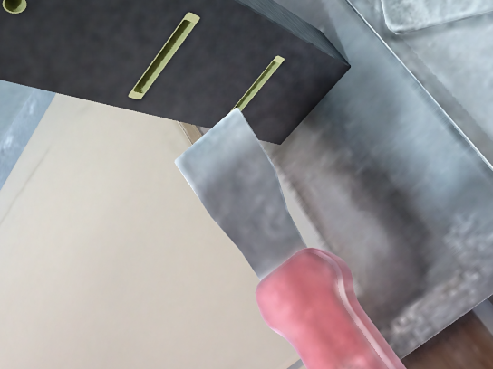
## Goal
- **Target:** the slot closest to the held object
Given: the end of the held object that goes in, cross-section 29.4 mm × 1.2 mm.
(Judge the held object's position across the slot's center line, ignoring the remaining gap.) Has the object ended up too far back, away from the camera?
Yes
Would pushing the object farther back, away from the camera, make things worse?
Yes
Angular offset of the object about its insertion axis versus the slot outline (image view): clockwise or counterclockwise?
clockwise
